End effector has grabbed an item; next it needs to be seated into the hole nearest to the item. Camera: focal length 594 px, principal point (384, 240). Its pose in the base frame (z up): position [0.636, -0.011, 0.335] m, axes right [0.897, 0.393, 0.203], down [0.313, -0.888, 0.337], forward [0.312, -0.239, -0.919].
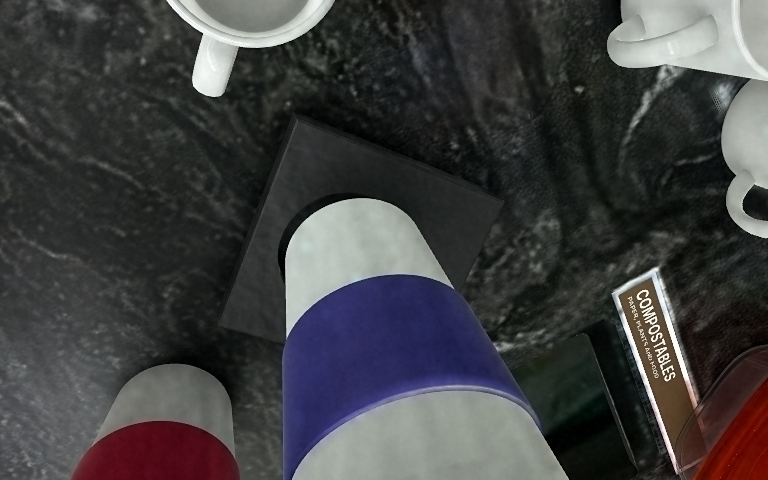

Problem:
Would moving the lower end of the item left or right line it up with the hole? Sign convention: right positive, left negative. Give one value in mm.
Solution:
-4.8

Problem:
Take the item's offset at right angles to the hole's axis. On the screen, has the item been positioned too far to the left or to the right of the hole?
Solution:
It has been positioned too far to the right.

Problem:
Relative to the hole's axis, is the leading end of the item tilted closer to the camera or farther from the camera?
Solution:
closer

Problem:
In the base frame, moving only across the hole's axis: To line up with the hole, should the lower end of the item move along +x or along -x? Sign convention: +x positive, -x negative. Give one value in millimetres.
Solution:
3.3

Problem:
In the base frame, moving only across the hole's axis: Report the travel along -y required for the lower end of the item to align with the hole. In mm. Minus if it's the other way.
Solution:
10.6

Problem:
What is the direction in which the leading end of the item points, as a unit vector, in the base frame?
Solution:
[-0.13, 0.25, -0.96]

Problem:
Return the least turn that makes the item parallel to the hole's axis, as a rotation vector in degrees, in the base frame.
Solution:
[-15, -8, 0]

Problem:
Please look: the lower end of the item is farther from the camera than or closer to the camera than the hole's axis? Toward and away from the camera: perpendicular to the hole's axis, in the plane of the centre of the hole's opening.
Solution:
closer

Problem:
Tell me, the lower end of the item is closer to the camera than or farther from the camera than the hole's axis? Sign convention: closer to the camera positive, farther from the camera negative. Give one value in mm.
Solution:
10.0
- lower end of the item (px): (353, 252)
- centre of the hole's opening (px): (344, 256)
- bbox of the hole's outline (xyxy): [277, 192, 408, 316]
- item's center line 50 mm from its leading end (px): (374, 325)
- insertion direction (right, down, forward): [-0.20, -0.34, 0.92]
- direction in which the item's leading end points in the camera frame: [-0.21, -0.59, 0.78]
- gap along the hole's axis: 23.6 mm
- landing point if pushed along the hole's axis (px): (346, 236)
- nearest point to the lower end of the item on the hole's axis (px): (351, 274)
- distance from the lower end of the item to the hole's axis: 11.1 mm
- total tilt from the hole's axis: 16.7 deg
